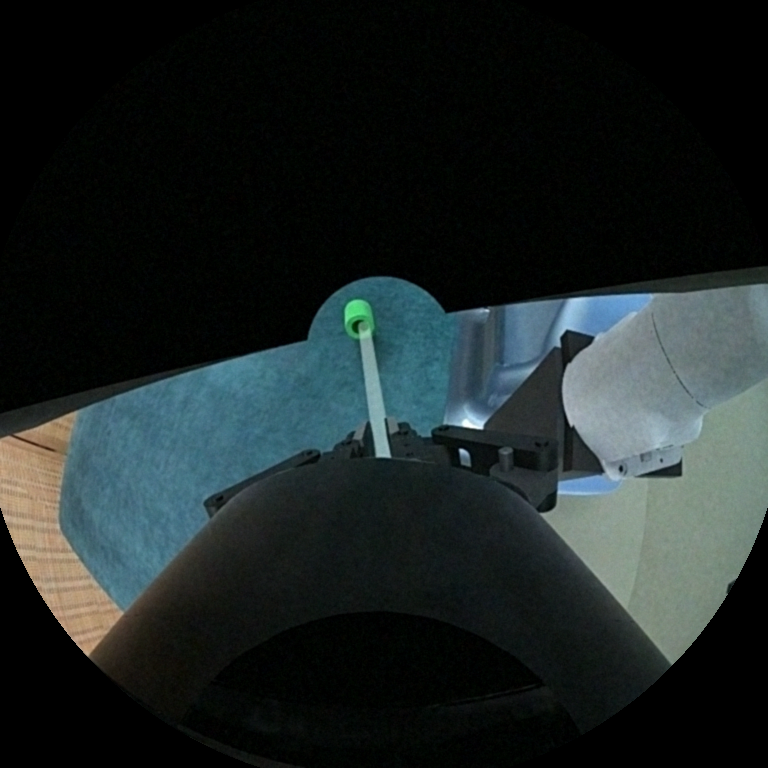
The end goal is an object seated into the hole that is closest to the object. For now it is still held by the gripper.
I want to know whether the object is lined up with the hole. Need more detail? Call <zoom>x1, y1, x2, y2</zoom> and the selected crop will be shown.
<zoom>300, 280, 400, 380</zoom>
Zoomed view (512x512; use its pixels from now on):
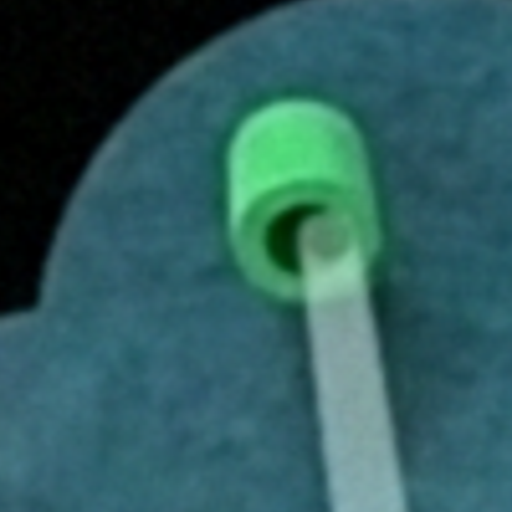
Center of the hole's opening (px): (306, 240)
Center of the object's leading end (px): (328, 235)
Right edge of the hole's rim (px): (350, 233)
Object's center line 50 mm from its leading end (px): (353, 407)
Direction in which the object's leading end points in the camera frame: [-0.14, -0.71, 0.69]
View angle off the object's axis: 34°
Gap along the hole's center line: 2 mm
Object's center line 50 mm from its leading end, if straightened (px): (353, 405)
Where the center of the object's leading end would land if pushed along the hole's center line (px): (327, 231)
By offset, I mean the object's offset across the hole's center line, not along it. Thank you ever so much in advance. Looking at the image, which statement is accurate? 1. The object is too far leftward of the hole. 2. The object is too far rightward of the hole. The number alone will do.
2
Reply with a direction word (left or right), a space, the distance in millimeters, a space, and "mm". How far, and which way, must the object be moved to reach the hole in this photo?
left 4 mm
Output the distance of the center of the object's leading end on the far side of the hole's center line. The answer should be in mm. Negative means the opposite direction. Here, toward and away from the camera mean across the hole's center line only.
-1
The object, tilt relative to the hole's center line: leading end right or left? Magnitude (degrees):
0°
